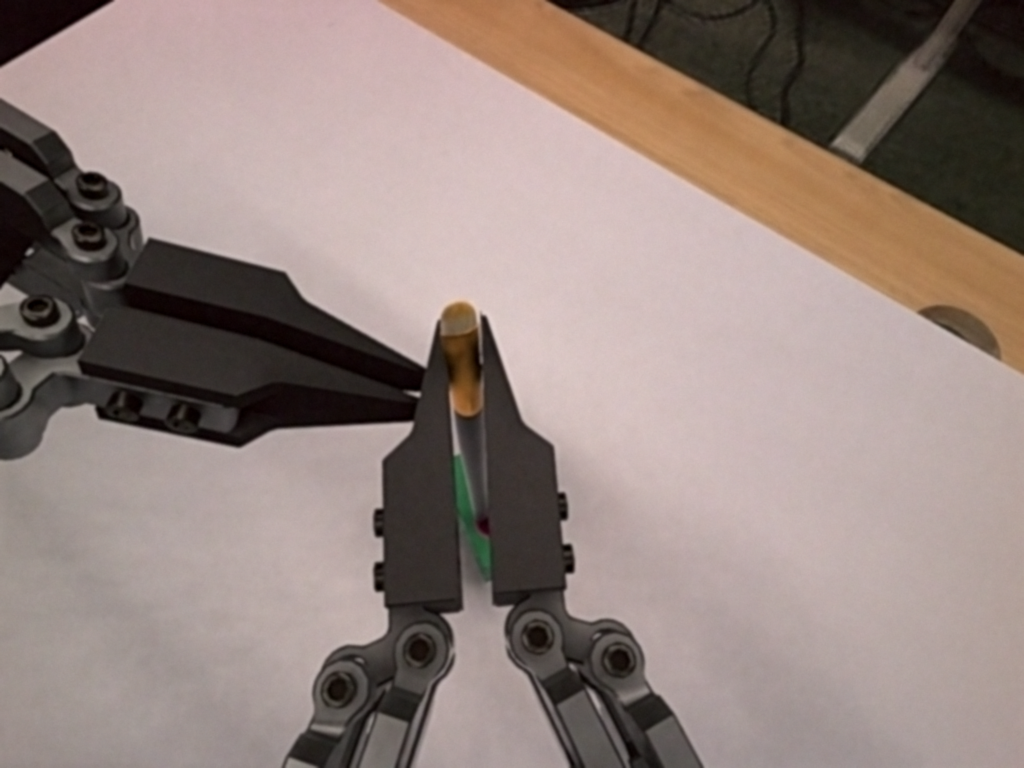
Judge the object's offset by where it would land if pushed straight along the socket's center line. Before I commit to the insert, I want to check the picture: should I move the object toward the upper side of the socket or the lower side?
Move it toward the lower side in the picture.
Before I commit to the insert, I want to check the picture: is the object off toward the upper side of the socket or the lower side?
It's off toward the upper side in the picture.
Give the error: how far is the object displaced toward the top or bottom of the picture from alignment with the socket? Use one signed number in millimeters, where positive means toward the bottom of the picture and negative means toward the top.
-2.0 mm
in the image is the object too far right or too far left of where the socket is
too far left
